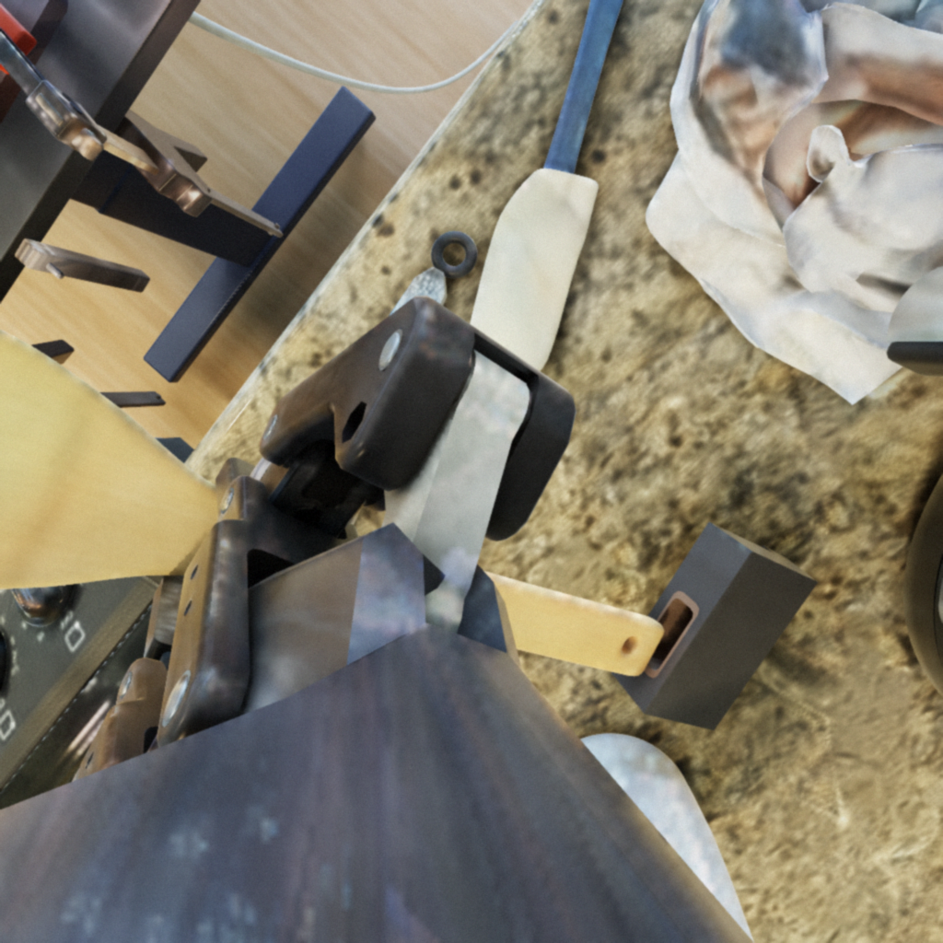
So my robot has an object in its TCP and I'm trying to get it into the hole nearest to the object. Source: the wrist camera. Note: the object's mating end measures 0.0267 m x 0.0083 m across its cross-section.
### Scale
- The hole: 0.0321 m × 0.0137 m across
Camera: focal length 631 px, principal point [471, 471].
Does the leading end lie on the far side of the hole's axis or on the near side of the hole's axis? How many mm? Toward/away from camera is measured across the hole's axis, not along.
far side, 5 mm
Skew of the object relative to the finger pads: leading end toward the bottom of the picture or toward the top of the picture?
up
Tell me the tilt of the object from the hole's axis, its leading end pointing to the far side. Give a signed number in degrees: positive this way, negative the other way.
7.5
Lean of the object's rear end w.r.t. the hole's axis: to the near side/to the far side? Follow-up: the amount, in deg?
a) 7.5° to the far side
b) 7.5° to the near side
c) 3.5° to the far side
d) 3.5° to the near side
b
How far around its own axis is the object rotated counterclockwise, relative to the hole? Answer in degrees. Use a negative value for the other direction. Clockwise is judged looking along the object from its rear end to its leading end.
6.3
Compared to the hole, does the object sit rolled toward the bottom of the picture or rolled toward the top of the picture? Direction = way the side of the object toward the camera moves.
up
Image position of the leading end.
[648, 648]
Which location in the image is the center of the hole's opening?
[665, 634]
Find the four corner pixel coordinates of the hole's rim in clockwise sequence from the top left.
[675, 595], [695, 613], [655, 673], [637, 653]
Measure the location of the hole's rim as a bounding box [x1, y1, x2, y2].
[637, 595, 695, 673]
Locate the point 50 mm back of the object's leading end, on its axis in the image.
[575, 629]
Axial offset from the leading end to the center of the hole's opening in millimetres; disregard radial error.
2 mm
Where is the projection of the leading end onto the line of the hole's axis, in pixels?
[662, 632]
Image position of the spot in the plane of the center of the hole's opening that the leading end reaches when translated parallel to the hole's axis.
[652, 649]
